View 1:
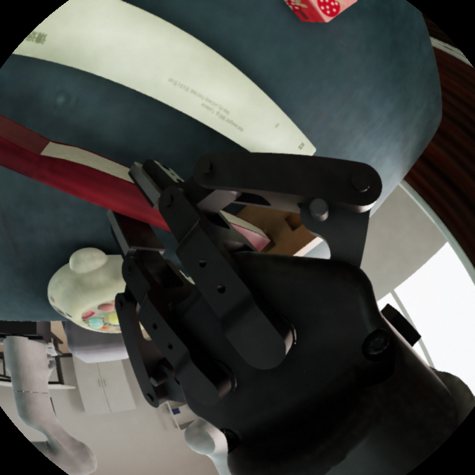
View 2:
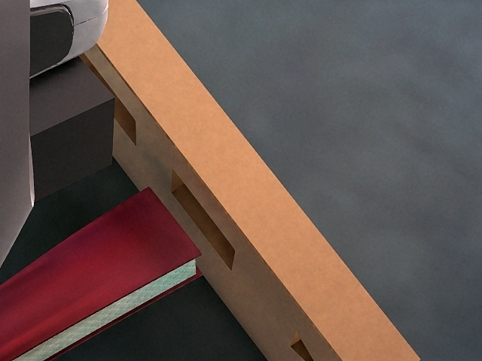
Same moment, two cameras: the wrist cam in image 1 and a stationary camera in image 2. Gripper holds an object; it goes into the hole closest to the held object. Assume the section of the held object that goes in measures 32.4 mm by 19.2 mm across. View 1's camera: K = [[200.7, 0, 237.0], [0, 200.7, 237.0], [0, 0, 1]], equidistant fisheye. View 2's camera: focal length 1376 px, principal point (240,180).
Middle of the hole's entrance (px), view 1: (257,246)
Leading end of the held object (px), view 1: (255,245)
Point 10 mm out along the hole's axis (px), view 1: (253,244)
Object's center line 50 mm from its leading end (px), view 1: (227,233)
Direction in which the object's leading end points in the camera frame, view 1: [0.55, 0.23, 0.80]
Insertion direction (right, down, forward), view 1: [0.57, 0.25, 0.78]
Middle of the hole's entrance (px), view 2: (202,220)
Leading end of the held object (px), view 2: (176,230)
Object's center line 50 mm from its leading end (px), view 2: (57,307)
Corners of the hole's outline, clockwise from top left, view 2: (172,167), (235,249), (231,271), (171,192)
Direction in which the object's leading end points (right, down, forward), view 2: [0.80, -0.52, 0.29]
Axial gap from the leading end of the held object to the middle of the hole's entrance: 10 mm
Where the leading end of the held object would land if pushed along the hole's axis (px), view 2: (199,214)
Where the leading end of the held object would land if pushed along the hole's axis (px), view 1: (259,247)

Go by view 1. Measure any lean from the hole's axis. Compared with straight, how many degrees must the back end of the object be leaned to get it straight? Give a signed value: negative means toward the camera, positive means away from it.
+1.7°

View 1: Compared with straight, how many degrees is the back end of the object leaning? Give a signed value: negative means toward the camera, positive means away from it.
-1.7°

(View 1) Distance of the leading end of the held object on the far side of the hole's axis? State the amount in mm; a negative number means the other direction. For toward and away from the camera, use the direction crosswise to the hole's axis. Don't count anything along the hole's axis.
-3

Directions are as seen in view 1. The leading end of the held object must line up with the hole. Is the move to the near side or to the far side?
Far side

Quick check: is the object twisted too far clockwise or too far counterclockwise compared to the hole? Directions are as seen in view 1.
counterclockwise

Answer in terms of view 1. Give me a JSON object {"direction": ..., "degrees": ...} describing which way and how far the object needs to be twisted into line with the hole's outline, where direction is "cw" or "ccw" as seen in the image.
{"direction": "cw", "degrees": 7.6}

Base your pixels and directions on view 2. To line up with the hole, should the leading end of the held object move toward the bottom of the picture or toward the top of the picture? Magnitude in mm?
Down, 2 mm

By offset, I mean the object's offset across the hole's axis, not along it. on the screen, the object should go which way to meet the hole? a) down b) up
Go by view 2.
a
